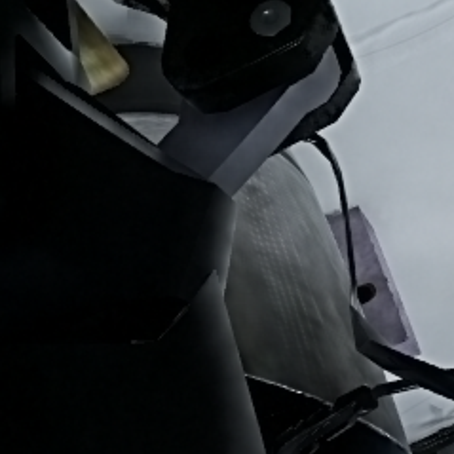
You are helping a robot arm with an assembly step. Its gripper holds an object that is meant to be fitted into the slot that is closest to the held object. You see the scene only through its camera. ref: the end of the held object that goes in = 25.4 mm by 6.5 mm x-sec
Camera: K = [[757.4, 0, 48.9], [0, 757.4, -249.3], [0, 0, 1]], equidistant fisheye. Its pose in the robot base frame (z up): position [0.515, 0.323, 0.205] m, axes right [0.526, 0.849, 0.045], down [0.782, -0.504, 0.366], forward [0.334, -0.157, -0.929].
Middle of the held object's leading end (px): [95, 86]
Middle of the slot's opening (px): [344, 302]
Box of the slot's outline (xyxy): [317, 286, 371, 317]
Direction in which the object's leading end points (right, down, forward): [0.47, 0.78, 0.42]
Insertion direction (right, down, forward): [0.53, 0.78, 0.33]
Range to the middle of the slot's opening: 40.9 cm
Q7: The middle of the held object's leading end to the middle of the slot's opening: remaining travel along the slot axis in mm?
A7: Can't tell exactly at this size: about 203 to 244 mm. A closer look would settle it.
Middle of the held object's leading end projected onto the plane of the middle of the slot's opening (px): [302, 297]
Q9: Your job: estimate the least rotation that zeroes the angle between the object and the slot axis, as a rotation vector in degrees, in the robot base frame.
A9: [0, -5, 3]
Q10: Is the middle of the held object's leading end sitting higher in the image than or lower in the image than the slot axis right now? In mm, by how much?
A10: Higher, 11.5 mm
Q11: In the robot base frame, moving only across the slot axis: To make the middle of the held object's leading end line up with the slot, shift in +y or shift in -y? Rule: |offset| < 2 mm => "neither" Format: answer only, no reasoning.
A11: +y
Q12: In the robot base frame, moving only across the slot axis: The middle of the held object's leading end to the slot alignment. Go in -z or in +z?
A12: +z
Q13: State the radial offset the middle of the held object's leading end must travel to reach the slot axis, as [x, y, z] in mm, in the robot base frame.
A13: [0.0, 18.7, 12.6]
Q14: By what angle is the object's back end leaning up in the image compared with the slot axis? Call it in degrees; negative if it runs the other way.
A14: -4
